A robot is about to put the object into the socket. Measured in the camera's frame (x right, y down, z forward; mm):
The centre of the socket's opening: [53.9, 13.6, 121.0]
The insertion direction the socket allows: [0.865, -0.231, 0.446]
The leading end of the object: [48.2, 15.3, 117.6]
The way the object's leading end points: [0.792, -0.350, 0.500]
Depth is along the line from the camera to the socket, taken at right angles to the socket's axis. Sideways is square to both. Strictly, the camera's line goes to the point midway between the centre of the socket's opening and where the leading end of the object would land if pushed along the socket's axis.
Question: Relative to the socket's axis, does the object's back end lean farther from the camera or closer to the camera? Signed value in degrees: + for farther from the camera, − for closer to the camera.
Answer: -1
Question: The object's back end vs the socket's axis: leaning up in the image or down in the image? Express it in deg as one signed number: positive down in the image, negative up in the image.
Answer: 8
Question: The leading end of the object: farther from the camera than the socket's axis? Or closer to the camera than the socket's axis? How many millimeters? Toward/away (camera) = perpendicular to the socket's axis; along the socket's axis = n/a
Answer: Closer, 0.3 mm
